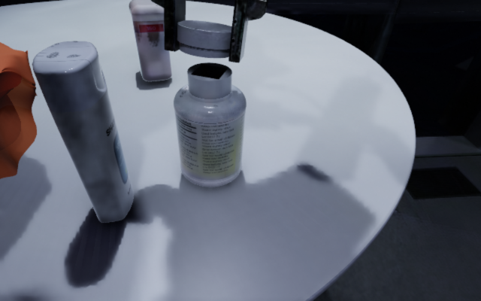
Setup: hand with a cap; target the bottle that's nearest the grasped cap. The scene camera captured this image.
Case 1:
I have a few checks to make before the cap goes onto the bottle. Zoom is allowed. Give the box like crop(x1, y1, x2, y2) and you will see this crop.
crop(140, 20, 240, 120)
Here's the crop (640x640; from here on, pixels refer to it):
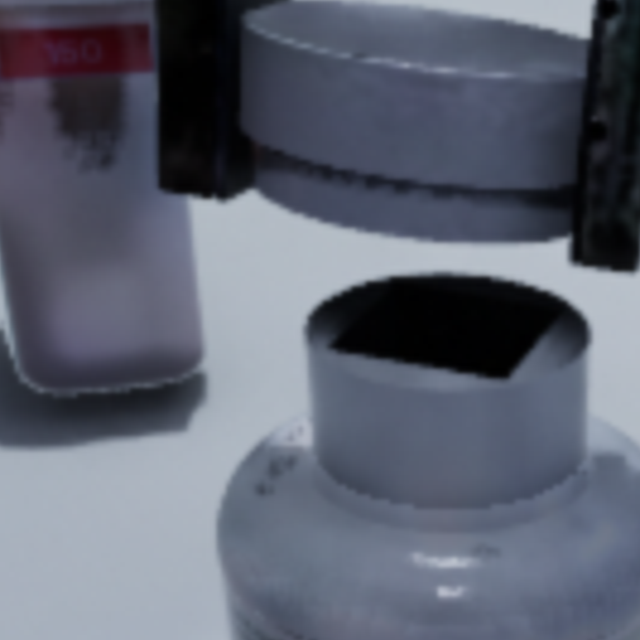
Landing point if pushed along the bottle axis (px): (427, 320)

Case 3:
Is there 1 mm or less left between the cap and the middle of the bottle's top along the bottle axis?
No
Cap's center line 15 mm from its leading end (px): (434, 49)
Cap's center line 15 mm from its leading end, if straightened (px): (421, 52)

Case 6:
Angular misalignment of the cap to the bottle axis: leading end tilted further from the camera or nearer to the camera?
Nearer
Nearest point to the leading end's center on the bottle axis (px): (446, 205)
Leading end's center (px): (424, 198)
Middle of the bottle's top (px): (448, 328)

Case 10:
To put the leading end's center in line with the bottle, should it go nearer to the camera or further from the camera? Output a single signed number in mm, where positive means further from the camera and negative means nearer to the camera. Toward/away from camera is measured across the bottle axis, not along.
-2.0

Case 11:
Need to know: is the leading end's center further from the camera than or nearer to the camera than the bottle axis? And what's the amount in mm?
Further, 2.0 mm
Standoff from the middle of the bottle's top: 13.8 mm
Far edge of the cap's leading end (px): (423, 162)
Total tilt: 9°
